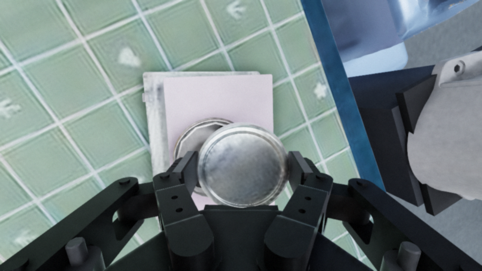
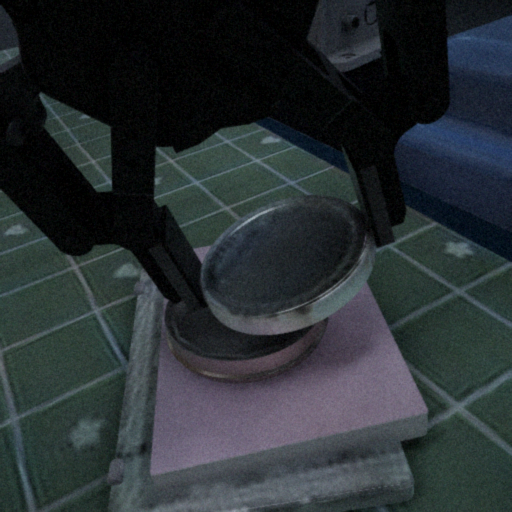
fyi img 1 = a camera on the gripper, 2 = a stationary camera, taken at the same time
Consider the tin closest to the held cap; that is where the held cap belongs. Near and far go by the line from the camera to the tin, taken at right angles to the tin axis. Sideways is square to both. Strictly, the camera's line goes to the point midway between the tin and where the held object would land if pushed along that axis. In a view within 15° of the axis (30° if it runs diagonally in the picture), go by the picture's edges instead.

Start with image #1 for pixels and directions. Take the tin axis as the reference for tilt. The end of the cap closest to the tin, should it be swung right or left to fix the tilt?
It should be swung left.

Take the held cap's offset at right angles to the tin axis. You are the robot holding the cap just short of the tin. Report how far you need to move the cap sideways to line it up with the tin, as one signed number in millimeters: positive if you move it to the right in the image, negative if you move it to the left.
-16.7 mm

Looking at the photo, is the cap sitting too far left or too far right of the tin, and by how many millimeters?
Too far right, 16.7 mm

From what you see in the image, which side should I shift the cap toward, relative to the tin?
The left

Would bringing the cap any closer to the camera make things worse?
No
